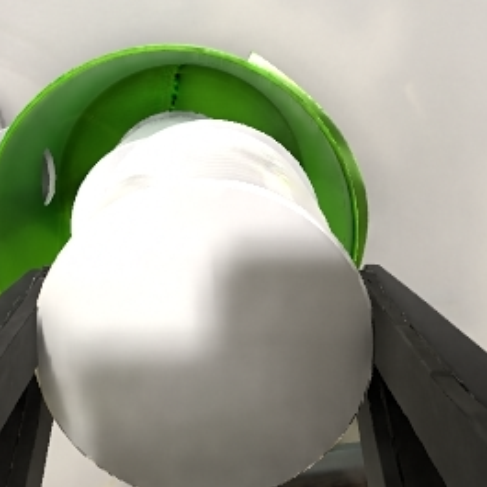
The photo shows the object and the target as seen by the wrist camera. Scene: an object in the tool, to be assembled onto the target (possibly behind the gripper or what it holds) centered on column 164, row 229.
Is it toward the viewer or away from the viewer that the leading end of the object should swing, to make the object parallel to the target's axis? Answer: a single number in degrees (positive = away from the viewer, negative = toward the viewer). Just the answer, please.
1
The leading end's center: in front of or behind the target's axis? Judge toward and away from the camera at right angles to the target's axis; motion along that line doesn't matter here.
in front
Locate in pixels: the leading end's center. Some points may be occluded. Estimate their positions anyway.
(209, 227)
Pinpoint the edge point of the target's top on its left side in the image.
(71, 209)
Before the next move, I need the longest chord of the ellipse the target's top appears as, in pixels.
188 px
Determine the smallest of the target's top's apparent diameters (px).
180 px
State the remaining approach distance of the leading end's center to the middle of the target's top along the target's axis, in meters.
0.022 m
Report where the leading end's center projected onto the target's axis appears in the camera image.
(153, 263)
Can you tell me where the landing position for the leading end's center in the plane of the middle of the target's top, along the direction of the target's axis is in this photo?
(212, 197)
